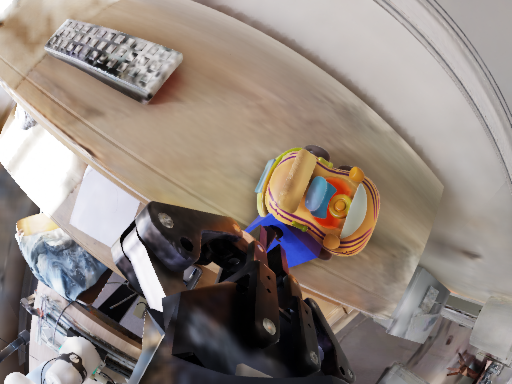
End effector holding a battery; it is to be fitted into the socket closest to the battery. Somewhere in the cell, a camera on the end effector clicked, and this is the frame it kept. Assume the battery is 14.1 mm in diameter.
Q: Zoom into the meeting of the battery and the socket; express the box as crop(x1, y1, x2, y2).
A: crop(230, 160, 330, 260)
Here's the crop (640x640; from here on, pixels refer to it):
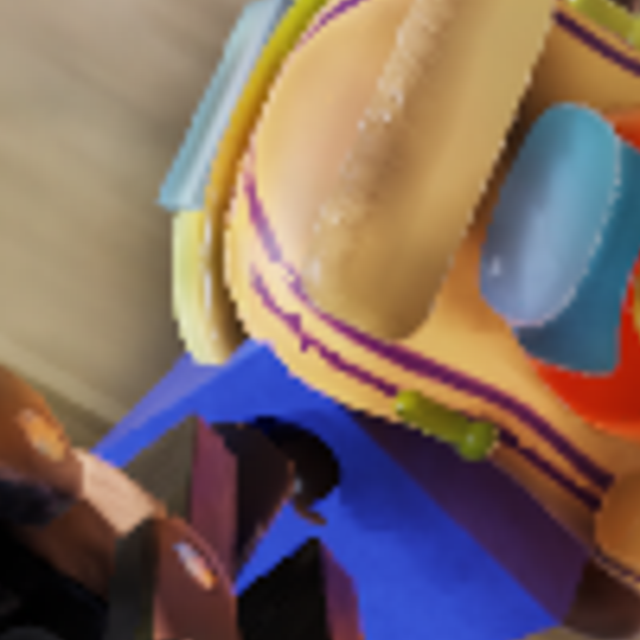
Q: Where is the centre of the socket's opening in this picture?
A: (286, 461)
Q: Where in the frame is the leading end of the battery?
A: (245, 462)
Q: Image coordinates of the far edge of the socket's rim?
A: (266, 492)
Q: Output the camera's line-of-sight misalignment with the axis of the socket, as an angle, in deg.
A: 50
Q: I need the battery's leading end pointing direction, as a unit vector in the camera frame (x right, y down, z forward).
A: [0.46, -0.53, 0.71]
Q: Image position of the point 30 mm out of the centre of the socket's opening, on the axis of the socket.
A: (186, 621)
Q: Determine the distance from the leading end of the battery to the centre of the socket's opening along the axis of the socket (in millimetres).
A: 9.0
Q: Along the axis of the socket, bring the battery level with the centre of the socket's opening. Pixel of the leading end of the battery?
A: (274, 417)
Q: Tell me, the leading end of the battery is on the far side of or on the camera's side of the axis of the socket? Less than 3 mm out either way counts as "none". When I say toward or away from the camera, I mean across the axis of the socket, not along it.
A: camera's side
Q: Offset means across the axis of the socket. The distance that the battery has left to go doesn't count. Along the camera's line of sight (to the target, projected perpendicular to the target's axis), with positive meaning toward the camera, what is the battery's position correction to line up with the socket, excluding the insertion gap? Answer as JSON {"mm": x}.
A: {"mm": -6.5}
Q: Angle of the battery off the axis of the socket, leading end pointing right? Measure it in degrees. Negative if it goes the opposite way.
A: 0
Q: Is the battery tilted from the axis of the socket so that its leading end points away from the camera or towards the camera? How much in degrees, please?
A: 0 degrees
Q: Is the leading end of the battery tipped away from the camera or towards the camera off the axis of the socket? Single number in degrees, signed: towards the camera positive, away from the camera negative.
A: 0
